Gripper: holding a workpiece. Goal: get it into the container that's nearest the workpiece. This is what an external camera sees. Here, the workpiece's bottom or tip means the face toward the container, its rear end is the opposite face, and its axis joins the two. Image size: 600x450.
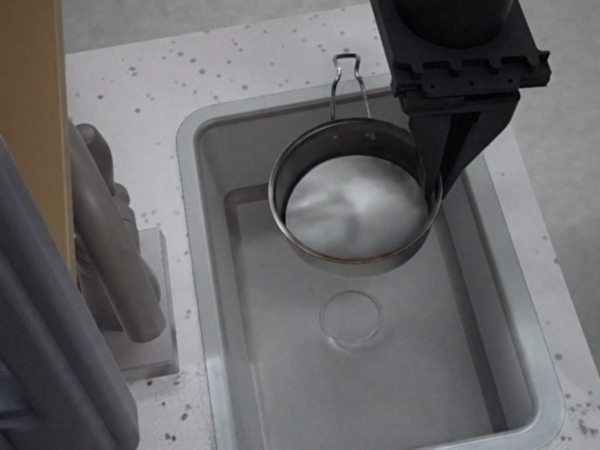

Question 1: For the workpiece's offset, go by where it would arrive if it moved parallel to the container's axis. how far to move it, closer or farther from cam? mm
closer, 20 mm
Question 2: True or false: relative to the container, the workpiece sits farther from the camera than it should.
True
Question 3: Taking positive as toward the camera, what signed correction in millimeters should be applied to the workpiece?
+20 mm
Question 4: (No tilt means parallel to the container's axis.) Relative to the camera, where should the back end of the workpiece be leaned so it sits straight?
Away from the camera
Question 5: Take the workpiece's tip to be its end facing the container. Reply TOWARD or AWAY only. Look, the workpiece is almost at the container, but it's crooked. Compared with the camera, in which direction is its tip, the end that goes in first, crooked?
AWAY
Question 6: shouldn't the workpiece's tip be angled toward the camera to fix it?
yes
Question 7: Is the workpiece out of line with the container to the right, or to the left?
right
